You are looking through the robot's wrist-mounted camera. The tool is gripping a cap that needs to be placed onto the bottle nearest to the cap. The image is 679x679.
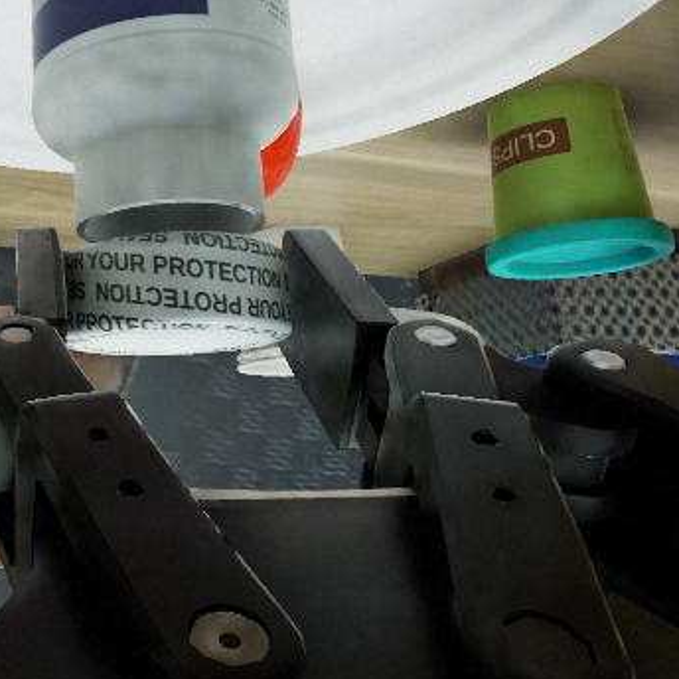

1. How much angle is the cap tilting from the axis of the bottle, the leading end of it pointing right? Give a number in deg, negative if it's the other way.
-0.2
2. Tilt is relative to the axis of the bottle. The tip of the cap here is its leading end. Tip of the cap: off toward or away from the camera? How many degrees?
Toward, 1.6°
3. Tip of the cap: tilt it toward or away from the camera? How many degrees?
Away, 1.6°
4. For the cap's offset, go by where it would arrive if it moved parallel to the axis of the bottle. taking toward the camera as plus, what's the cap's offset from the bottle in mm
-5.6 mm
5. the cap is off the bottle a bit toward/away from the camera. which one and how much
away, 5.6 mm
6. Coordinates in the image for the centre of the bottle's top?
(169, 228)
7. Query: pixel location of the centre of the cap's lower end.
(168, 256)
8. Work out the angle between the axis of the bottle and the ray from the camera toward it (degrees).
74.4°
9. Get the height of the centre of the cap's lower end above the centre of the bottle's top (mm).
3.5 mm
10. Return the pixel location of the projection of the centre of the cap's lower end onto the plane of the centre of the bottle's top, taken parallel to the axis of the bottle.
(167, 236)
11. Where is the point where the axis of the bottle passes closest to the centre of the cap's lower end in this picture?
(170, 248)
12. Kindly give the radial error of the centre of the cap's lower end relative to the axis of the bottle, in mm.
5.6 mm
